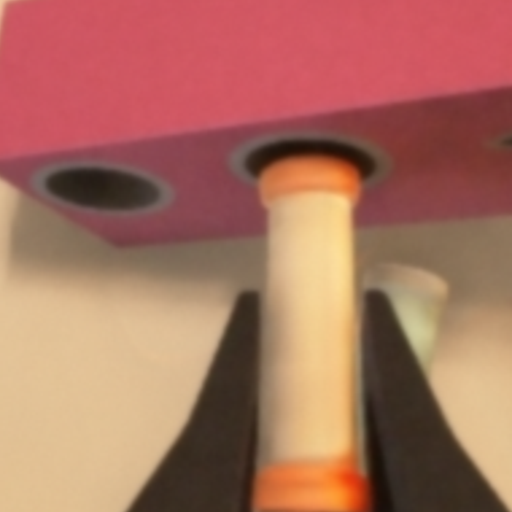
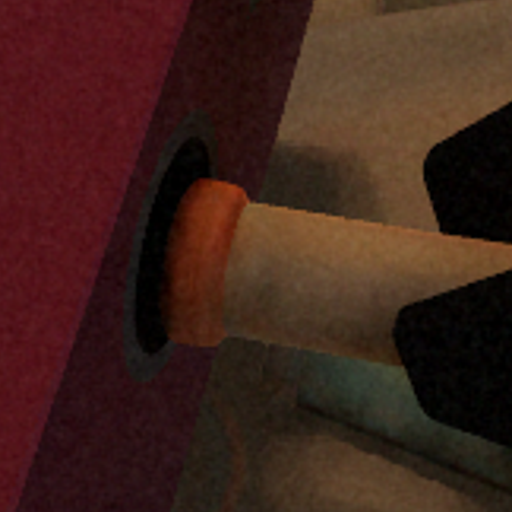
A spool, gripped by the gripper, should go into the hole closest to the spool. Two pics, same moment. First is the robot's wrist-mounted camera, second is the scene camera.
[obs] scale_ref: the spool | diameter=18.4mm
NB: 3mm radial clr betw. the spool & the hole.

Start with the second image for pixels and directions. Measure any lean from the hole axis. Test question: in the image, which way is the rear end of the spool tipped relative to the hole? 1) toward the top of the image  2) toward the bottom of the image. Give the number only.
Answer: 1
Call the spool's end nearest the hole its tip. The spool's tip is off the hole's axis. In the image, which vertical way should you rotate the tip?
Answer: Up
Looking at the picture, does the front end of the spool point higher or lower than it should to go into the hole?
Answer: lower
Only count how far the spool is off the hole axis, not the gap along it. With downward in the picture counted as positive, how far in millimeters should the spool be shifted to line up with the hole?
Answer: -1 mm
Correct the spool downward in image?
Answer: No
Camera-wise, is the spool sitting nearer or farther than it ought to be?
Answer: farther
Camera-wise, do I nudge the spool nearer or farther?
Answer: nearer
